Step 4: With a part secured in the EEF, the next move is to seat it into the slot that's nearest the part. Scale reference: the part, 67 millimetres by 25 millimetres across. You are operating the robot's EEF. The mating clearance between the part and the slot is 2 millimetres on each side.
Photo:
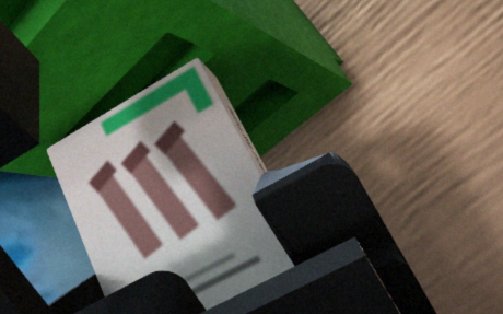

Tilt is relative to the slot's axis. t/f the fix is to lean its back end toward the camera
true
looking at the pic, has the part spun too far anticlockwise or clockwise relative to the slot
clockwise
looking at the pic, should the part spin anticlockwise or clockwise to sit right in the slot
anticlockwise
